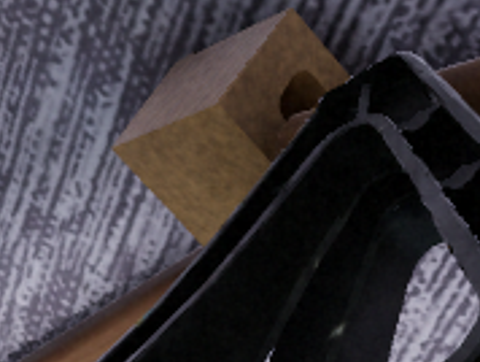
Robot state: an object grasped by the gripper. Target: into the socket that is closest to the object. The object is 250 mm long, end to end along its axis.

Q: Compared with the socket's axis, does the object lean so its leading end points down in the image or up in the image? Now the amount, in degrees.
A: 2° up
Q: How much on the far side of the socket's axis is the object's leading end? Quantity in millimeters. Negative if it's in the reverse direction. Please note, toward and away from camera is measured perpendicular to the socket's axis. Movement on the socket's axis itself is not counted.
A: -7.1
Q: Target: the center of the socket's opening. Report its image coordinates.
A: (306, 105)
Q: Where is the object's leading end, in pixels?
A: (293, 148)
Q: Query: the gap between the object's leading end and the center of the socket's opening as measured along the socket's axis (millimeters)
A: 3.5
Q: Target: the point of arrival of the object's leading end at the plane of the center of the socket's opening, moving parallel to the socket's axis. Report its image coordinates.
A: (277, 154)
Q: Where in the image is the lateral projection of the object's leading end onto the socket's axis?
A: (322, 99)
